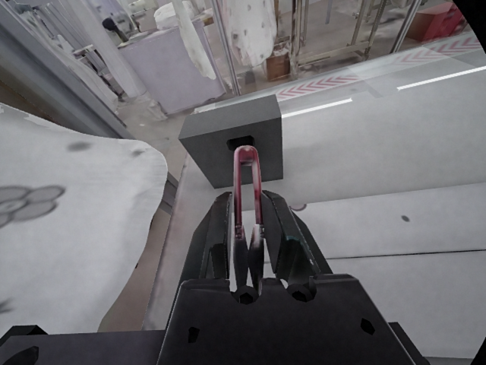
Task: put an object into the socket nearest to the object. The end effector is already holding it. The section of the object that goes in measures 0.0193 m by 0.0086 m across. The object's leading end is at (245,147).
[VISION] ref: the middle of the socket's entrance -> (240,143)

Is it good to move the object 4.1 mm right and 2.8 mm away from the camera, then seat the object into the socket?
Not yet. That move goes the wrong way. Tilt the object's rear end 11° towards the camera, pivoting on its leading end. Roll it 13° counterclockwise, as seen from its rear end. Shift the object 4.1 mm left and 2.8 mm away from the camera. Then guide it straight in.
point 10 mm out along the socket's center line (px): (240,151)
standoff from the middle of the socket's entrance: 7.6 mm
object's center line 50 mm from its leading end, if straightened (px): (247,201)
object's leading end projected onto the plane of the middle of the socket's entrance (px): (245,141)
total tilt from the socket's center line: 11°
